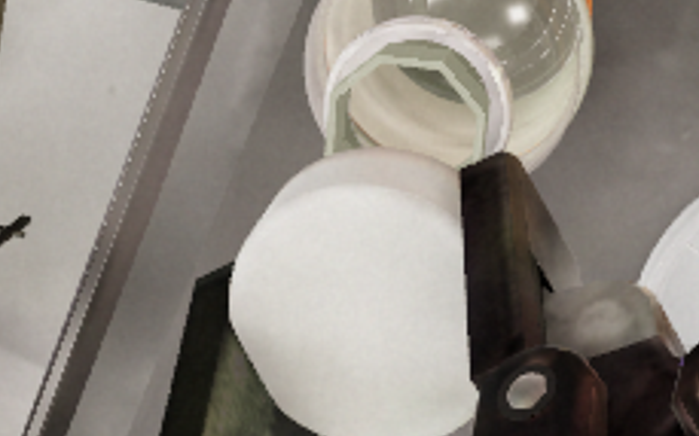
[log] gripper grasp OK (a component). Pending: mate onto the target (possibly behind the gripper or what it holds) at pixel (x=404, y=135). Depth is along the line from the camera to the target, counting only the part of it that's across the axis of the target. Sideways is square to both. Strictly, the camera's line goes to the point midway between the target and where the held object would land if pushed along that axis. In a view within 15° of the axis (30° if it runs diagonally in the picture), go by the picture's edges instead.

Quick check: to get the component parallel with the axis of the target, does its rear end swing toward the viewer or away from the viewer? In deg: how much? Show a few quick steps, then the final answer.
If it were straight, the component would be seen about 24° from end-on
It's seen about 27° from end-on
Its rear end leans 27 - 24 = 3° away from the viewer, so its leading end points toward the viewer
Answer: toward, 3°

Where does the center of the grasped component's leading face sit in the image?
[388, 273]

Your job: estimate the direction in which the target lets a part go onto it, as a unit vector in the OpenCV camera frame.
[0.13, -0.22, 0.97]

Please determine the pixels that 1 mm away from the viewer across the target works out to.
5.5

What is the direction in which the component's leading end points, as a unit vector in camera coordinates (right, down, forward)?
[0.16, -0.26, 0.95]

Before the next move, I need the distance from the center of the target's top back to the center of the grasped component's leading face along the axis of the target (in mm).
58.3 mm

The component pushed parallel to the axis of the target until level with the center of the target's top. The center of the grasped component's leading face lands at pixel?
[442, 145]

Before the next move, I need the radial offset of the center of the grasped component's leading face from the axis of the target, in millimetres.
6.9 mm
